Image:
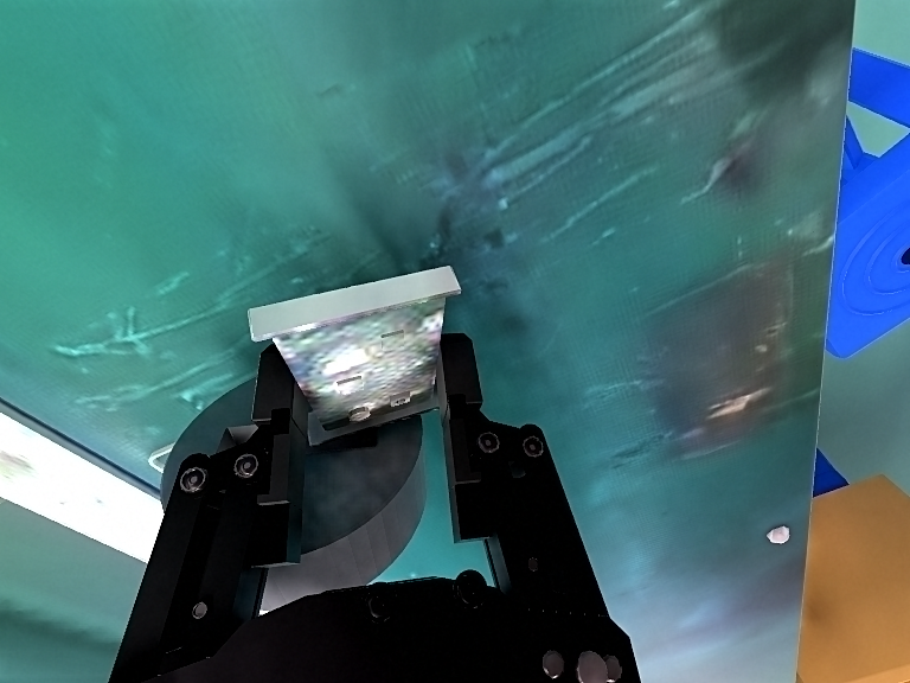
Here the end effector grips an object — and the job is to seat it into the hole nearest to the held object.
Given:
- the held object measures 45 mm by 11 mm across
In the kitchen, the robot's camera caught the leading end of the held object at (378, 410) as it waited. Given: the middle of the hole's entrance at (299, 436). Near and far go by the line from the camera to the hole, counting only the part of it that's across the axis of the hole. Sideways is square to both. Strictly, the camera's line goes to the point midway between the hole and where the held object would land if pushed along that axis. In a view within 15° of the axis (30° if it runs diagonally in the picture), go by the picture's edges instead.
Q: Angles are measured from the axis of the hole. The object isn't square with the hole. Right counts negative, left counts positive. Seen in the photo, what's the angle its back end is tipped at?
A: 3°
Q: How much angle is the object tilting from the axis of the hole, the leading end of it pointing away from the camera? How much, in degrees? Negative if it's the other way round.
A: 25
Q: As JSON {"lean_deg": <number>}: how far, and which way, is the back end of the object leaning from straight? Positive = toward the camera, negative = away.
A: {"lean_deg": 25}
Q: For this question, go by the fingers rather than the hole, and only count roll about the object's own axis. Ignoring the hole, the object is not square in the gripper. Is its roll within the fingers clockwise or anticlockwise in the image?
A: Anticlockwise
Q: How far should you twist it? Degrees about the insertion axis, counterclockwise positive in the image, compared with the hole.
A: -13
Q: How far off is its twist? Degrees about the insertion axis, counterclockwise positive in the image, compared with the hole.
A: +13
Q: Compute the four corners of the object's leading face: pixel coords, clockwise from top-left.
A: (304, 415), (439, 376), (450, 406), (310, 448)
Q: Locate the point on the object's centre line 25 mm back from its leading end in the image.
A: (373, 379)
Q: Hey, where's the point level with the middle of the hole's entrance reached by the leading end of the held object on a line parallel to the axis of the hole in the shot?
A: (380, 419)
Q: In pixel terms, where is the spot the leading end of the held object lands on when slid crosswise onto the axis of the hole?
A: (296, 428)
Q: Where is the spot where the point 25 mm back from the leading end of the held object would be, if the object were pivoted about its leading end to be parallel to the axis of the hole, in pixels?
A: (368, 348)
